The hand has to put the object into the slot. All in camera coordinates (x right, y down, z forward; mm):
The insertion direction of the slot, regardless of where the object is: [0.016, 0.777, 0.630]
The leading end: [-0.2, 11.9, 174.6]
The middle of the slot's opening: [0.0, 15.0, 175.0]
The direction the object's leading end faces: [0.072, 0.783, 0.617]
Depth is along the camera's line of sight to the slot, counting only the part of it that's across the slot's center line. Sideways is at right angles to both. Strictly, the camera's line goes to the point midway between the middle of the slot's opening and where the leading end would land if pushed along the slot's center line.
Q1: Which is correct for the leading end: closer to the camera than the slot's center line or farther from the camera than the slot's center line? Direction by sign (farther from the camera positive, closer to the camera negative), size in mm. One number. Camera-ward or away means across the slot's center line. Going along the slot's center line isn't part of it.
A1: 1.6
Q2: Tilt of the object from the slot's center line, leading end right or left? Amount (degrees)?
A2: Right, 3°
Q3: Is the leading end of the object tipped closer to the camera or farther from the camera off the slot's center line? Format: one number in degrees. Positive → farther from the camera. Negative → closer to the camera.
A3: -1
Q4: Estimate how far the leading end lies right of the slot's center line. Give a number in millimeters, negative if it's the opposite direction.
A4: -0.1
